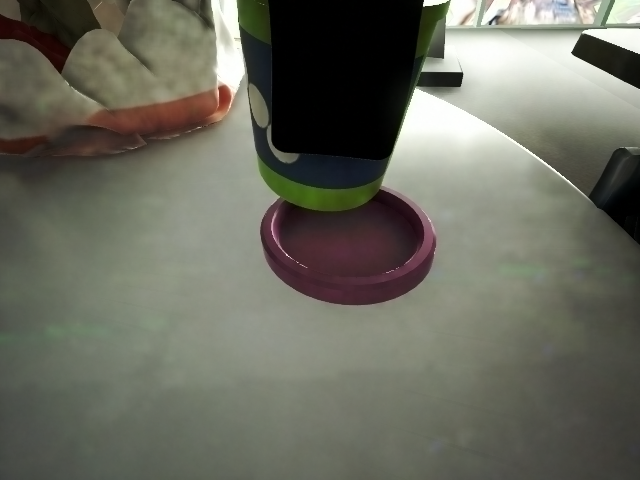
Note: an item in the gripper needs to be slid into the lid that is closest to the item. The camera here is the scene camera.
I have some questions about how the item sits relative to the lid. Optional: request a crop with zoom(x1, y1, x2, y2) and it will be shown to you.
zoom(230, 100, 520, 390)
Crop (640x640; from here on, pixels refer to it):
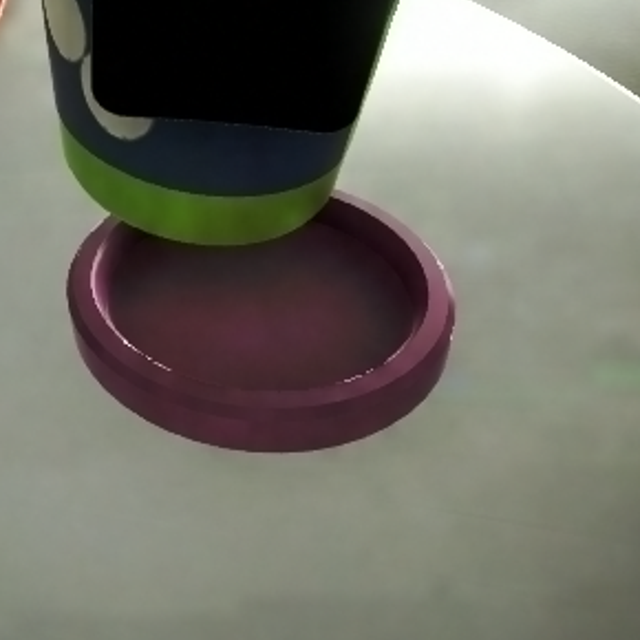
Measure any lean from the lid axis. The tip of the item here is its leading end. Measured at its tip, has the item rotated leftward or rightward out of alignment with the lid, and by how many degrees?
Leftward, 7°
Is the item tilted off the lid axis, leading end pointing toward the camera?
no
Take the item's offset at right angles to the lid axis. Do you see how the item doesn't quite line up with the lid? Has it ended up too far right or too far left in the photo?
It's ended up too far left.
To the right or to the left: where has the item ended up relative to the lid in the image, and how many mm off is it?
To the left, 7.7 mm
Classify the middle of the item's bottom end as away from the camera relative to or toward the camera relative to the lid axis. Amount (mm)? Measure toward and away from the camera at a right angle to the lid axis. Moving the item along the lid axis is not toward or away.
away, 12.3 mm
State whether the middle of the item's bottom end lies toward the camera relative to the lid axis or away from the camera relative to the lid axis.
away
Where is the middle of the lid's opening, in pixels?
(257, 269)
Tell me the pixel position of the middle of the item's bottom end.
(199, 155)
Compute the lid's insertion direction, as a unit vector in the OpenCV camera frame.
[0.02, 0.78, 0.62]
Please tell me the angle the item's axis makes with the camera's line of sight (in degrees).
56°
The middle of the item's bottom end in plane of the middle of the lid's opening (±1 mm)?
no
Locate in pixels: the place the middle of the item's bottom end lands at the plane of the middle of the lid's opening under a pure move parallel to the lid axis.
(200, 217)
